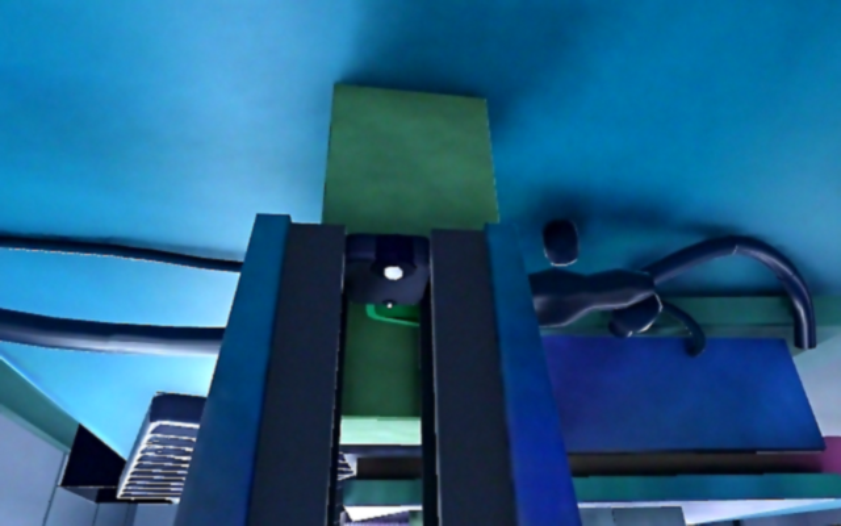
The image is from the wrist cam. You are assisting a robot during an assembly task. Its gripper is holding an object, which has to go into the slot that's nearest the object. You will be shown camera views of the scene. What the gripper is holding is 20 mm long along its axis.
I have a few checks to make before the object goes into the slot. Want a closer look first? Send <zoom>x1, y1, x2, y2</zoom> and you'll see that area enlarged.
<zoom>260, 170, 490, 400</zoom>
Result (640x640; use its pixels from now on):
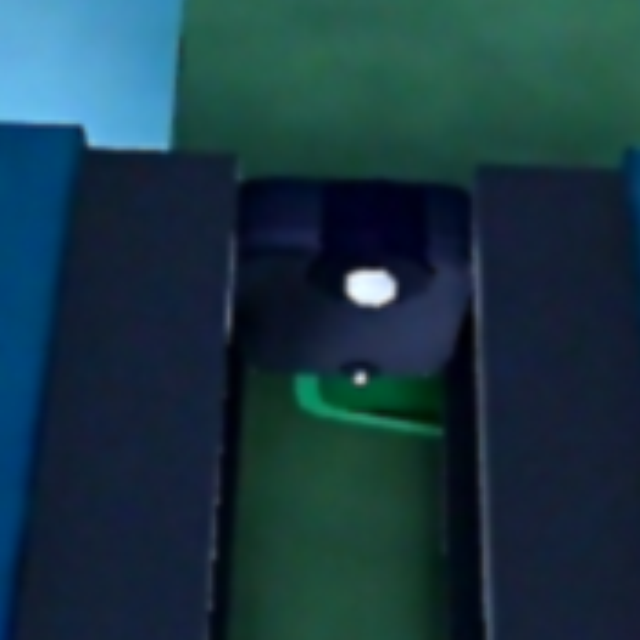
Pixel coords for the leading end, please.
(343, 352)
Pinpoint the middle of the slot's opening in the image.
(435, 381)
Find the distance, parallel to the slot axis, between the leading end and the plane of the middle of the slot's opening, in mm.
2.6 mm
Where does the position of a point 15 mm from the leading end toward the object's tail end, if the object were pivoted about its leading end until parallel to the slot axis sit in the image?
(366, 225)
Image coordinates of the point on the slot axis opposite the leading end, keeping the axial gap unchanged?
(440, 362)
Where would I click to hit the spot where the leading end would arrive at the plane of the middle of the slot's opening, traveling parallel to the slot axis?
(340, 371)
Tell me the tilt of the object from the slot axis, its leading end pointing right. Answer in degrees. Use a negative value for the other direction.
1
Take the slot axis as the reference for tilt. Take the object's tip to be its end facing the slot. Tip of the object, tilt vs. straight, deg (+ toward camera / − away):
-5°
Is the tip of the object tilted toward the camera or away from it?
away
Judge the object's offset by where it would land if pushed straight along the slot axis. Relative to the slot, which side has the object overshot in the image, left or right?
Left
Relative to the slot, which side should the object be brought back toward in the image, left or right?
Right
